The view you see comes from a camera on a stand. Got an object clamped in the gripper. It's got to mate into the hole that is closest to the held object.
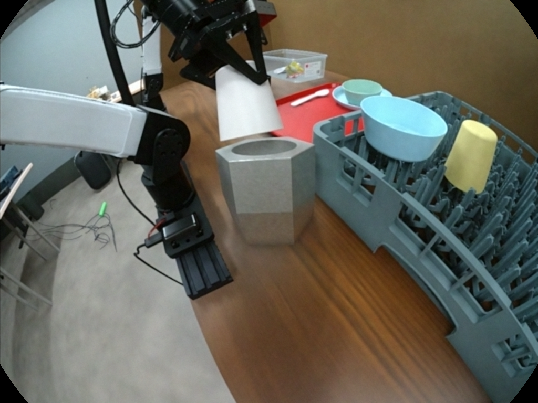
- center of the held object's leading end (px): (252, 134)
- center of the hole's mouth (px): (264, 146)
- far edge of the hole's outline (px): (262, 140)
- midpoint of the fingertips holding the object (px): (247, 89)
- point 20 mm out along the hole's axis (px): (262, 130)
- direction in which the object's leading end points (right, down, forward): [0.18, 0.93, 0.32]
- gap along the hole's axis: 16.0 mm
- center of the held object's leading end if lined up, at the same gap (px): (262, 133)
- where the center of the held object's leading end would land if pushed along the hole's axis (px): (253, 147)

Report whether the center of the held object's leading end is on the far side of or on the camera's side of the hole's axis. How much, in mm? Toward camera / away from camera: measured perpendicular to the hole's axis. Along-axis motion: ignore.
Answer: Unclear from this view: somewhere between 10.0 mm to the camera's side and 13.0 mm to the far side. A closer look or another angle would help.

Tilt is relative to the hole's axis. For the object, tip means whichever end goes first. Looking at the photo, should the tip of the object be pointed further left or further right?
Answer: It should be pointed further left.

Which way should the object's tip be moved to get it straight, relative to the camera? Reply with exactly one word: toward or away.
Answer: away

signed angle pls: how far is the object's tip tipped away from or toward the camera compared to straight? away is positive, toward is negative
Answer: -9°
